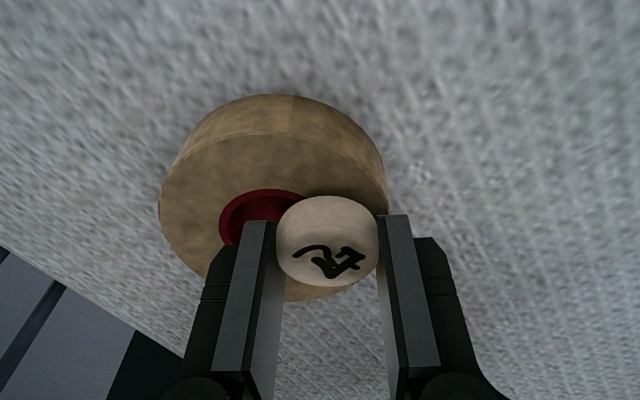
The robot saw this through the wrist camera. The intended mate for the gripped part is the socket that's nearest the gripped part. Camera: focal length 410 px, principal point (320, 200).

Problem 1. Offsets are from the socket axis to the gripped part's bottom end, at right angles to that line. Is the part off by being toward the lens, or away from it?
Toward the lens, 9.1 mm.
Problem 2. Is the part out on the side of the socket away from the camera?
No
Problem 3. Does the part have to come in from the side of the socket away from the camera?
No
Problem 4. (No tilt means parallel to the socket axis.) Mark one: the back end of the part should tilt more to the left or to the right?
left
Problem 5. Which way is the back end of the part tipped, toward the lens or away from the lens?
Away from the lens
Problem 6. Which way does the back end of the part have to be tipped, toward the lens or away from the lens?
Toward the lens
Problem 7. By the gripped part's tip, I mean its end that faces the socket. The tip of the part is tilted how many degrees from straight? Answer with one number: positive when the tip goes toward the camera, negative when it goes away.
+8°
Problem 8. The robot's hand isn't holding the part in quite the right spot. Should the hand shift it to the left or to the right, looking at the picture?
It should shift it to the left.
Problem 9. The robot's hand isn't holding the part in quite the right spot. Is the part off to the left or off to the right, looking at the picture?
It's off to the right.
